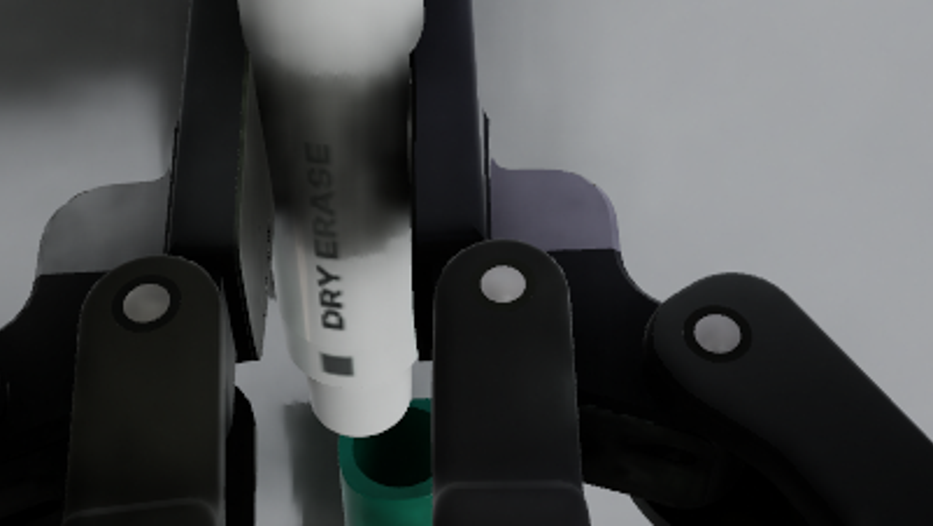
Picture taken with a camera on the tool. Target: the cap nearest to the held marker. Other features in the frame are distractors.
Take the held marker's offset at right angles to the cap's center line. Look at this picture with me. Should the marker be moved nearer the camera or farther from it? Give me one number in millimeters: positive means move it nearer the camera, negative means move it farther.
-8.1 mm
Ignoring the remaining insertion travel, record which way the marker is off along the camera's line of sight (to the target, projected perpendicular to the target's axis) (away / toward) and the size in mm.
Toward, 8.1 mm
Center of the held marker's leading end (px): (361, 398)
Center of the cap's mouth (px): (400, 445)
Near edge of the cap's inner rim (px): (403, 487)
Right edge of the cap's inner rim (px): (449, 441)
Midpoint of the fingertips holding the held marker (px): (339, 32)
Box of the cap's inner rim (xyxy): [352, 405, 449, 488]
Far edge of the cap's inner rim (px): (398, 405)
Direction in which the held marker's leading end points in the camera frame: [-0.03, 0.73, 0.68]
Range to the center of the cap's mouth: 22.6 cm
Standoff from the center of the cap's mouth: 23.4 mm
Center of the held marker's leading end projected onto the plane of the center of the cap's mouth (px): (368, 496)
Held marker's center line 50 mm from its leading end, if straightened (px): (340, 123)
